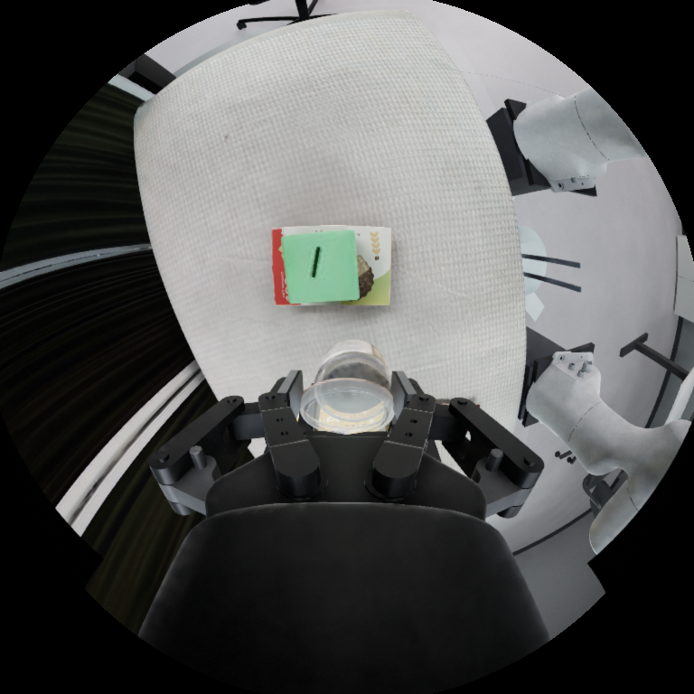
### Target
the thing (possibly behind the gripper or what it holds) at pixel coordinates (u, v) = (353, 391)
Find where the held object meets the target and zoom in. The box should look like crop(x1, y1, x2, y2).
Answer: crop(270, 320, 440, 490)
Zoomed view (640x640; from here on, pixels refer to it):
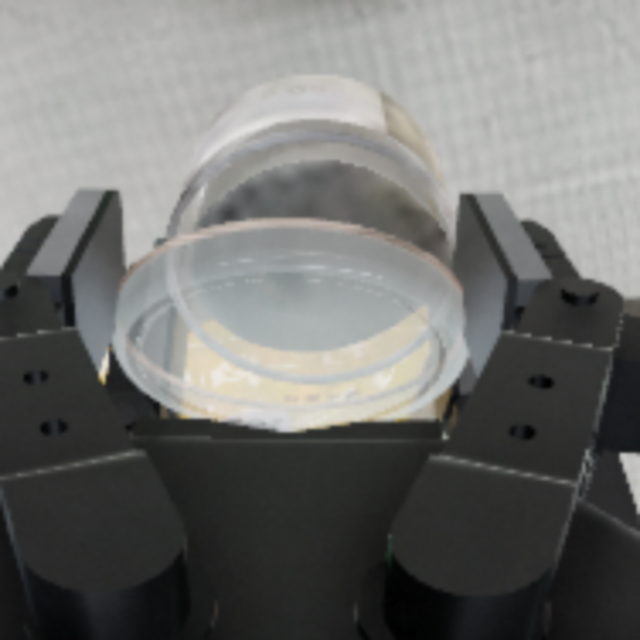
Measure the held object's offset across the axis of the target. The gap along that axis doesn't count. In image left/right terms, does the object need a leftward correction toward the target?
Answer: No
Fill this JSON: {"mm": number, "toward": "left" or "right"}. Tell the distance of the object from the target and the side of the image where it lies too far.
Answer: {"mm": 4.3, "toward": "left"}
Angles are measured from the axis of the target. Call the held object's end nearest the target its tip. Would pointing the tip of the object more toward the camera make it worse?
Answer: Yes
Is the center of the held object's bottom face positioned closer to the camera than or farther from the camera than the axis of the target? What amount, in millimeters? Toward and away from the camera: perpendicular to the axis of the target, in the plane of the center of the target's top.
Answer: 0.1 mm closer
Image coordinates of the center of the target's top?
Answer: [314, 271]
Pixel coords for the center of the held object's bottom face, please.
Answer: [291, 326]
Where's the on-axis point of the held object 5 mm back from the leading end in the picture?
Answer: [290, 350]
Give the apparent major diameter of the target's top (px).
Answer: 303
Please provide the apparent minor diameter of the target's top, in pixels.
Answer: 254
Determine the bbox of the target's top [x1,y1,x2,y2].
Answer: [163, 132, 466, 387]
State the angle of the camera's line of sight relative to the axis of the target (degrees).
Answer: 33
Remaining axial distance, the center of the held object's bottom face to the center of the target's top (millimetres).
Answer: 18.3 mm
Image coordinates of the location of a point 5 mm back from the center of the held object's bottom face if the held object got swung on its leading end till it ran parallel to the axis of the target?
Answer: [291, 343]
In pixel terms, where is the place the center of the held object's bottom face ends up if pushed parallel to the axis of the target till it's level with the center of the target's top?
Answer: [292, 270]
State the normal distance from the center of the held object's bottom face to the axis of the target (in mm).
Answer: 4.3
